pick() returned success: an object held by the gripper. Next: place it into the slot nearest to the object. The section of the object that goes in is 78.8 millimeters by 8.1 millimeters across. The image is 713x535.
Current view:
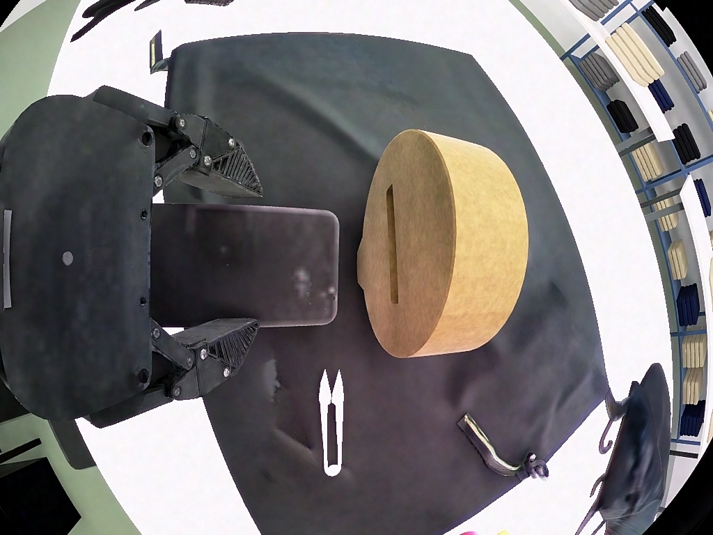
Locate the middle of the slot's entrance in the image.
(392,242)

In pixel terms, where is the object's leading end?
(336,267)

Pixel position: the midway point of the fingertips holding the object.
(251,266)

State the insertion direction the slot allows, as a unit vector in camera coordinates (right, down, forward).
[0.97, 0.03, 0.26]

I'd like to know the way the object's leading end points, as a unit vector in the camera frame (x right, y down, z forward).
[0.92, 0.01, 0.39]

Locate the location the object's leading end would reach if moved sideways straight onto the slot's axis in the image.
(341,239)

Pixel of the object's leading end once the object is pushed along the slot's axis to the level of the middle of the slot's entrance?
(384,269)

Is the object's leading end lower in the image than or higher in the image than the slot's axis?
Lower

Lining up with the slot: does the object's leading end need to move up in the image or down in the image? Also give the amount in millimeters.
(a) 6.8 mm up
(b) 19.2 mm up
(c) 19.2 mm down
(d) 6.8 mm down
b

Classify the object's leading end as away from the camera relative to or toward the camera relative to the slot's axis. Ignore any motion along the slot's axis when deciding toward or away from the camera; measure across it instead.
Away

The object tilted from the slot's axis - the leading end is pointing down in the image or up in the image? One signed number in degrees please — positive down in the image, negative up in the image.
0

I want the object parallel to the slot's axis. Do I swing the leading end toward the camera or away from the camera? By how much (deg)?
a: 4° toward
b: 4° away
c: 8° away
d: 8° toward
d

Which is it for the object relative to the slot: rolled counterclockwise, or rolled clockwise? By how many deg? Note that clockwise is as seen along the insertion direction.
Clockwise, 12°

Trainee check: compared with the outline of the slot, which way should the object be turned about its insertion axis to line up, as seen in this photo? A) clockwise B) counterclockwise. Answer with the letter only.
B

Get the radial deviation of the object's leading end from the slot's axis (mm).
23.6 mm

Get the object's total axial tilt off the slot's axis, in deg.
8°
